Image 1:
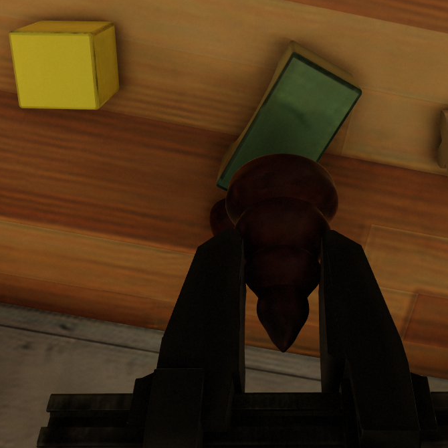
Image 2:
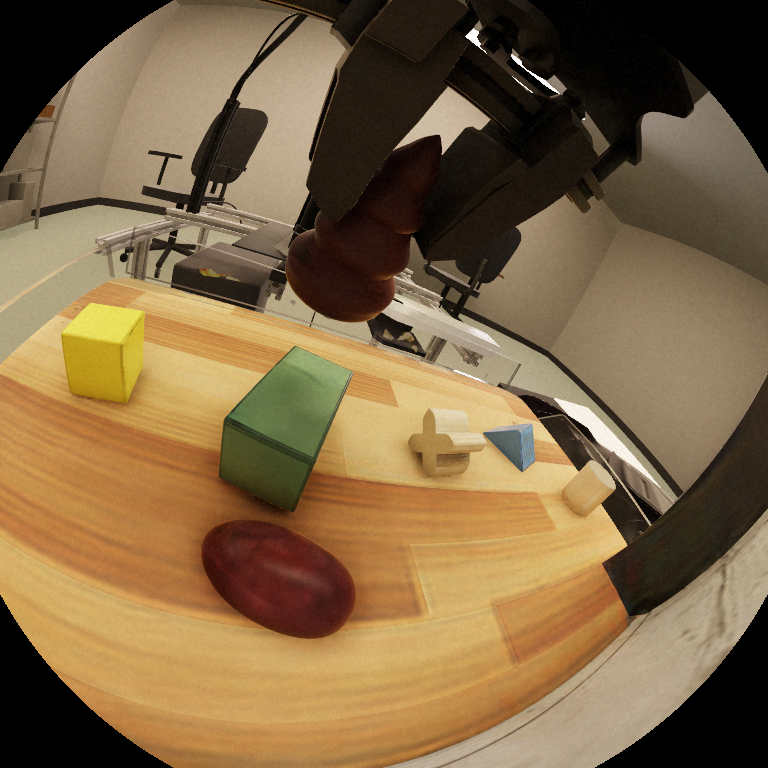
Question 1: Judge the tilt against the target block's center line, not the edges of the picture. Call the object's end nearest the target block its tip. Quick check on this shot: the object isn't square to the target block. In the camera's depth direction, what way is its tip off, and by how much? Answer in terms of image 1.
Toward the camera, 24°
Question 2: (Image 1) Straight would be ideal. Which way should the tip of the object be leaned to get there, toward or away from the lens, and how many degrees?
Away from the lens, 24°
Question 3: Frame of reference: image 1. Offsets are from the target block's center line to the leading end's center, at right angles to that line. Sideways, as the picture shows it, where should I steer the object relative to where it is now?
Further right
